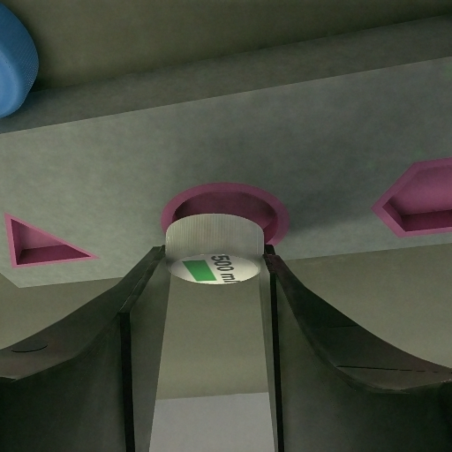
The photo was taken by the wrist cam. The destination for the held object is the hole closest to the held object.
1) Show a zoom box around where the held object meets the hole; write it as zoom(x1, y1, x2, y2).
zoom(100, 120, 310, 330)
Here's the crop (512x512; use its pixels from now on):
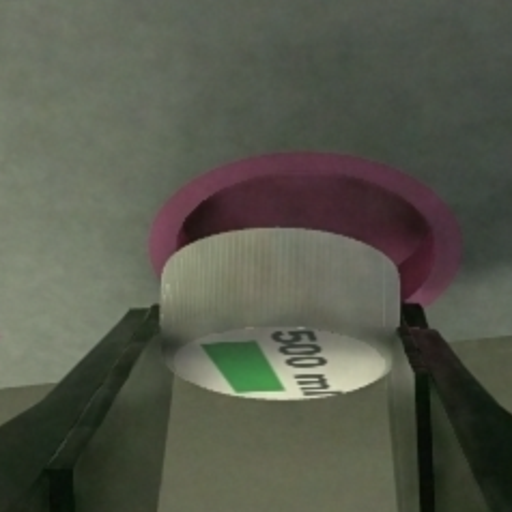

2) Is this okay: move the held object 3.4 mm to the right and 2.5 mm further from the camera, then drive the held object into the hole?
Not yet. Tilt the held object's tail end 11° nearer to the camera, pivoting on its leading end. Then make that move, and slide it straight in.
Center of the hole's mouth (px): x=305, y=257
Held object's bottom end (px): x=280, y=281
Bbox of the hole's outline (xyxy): [175, 171, 435, 328]
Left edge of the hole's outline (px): x=175, y=255
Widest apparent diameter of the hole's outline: 260 px
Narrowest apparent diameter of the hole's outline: 156 px
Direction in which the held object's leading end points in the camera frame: [0.00, -0.90, 0.43]
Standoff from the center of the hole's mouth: 6.1 mm
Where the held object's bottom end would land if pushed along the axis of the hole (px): x=281, y=246
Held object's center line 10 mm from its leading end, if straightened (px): x=279, y=343
